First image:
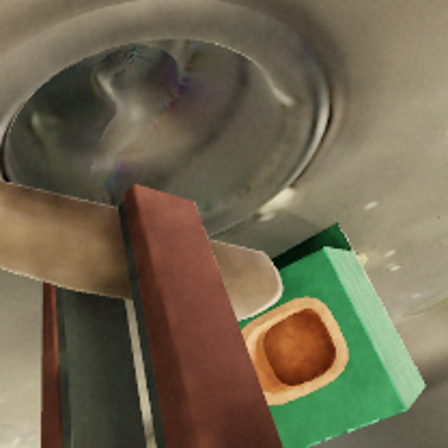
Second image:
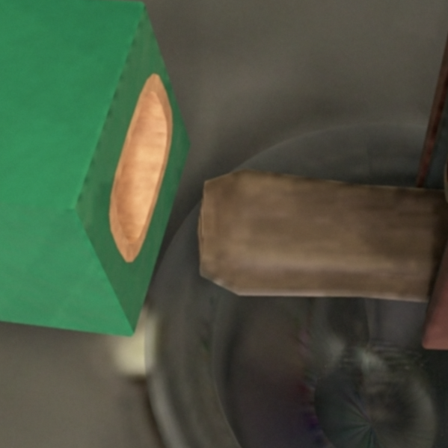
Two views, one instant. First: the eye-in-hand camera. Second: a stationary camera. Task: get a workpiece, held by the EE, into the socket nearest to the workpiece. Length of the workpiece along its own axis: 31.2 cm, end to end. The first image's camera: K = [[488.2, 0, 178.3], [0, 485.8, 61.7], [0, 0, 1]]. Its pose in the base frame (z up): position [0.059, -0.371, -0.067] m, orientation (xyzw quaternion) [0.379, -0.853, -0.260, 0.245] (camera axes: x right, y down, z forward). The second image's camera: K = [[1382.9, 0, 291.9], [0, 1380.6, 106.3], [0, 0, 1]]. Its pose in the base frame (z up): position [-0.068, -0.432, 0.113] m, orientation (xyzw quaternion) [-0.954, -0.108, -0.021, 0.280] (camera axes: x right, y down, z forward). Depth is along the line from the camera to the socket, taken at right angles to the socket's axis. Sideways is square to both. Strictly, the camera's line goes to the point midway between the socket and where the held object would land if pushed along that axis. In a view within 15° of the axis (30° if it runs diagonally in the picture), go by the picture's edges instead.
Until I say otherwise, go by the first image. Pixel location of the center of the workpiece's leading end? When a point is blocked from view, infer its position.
(260, 291)

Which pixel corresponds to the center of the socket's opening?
(288, 350)

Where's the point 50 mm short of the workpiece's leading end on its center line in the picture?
(137, 260)

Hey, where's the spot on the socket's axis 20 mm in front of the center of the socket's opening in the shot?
(263, 358)

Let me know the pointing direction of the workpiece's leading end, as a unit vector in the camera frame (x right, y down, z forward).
[0.72, 0.42, 0.55]

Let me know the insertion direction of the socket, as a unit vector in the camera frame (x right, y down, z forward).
[0.52, 0.35, 0.78]

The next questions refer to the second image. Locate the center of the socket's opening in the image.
(142, 167)

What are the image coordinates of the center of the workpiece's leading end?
(197, 227)

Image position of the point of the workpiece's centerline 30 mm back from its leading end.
(349, 238)

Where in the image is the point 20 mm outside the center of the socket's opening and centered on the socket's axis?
(245, 176)

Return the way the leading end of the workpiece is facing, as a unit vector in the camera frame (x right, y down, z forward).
[-0.99, -0.08, -0.09]

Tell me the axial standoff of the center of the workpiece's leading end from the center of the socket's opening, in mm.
7.9 mm

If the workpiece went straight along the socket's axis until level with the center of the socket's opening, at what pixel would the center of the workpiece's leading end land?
(159, 223)

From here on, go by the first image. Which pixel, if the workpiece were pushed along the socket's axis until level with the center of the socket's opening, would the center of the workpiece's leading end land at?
(270, 291)

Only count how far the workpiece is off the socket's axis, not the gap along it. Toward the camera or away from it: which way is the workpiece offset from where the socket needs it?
Away

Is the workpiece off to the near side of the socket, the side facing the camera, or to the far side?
far

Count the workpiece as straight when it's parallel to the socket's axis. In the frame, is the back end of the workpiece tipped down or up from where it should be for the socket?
up

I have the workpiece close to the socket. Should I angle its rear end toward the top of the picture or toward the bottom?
Bottom

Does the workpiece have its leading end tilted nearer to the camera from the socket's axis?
yes

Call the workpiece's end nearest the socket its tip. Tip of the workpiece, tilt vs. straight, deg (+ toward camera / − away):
14°
